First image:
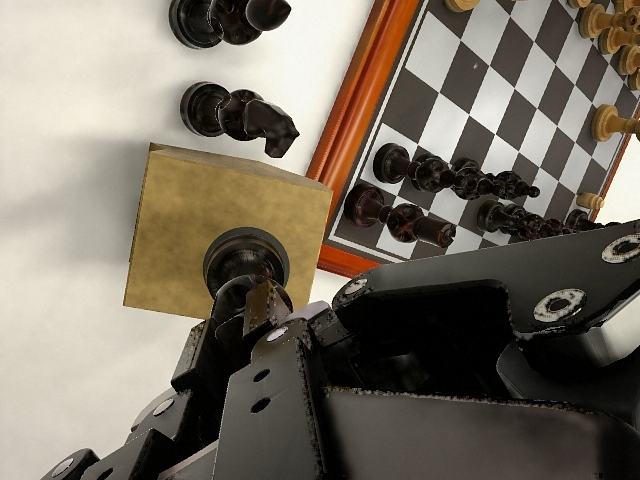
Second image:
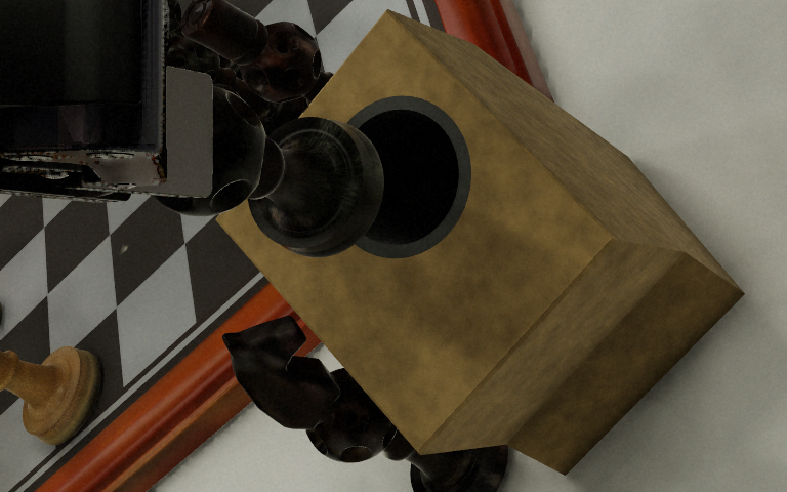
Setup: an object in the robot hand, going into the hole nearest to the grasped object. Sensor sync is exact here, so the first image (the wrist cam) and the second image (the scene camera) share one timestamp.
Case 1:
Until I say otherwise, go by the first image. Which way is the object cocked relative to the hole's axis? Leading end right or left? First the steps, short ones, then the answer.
Leading end at [245, 271]
10 mm back along its center line: [246, 280]
If it were straight, that would be at [244, 278]
The difference has a component of 1.2 px right
At about 2.75 px/mm, that's 1.2 / 2.75 = 0.4 mm
Its rear end leans asin(0.4 / 10) = 2° that way, so its leading end points left
So: left

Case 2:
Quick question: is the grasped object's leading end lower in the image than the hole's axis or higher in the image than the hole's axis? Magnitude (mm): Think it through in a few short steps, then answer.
Leading end at [245, 271], hole at [246, 269]
Gap along the axis ≈ 28.2 mm
Pushed straight in, it lands at [246, 255]
Its miss has a component of 13.9 px up in the image
Scale that way ≈ 2.23 px/mm
Offset = 13.9 / 2.23 = 6.2 mm
So: higher, 6.2 mm

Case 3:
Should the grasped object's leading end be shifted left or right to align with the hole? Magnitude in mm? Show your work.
Leading end at [245, 271], hole at [246, 269]
Gap along the axis ≈ 28.2 mm
Pushed straight in, it lands at [246, 255]
Its miss has a component of 0.2 px left
Scale that way ≈ 2.31 px/mm
Offset = 0.2 / 2.31 = 0.1 mm
So: right, 0.1 mm

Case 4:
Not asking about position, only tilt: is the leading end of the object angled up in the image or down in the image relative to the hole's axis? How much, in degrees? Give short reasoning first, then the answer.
Leading end at [245, 271]
10 mm back along its center line: [246, 280]
If it were straight, that would be at [244, 278]
The difference has a component of 2.2 px down in the image
At about 2.64 px/mm, that's 2.2 / 2.64 = 0.8 mm
Its rear end leans asin(0.8 / 10) = 5° that way, so its leading end points up in the image
So: up, 5°
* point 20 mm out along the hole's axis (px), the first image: [246, 281]
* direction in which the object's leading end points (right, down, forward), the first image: [-0.16, -0.27, 0.95]
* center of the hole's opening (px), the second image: [397, 177]
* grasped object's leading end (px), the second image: [324, 189]
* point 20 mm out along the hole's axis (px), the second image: [355, 168]
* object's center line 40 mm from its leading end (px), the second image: [224, 152]
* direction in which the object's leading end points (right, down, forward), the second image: [0.45, 0.15, 0.88]
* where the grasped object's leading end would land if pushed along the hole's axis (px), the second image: [384, 200]
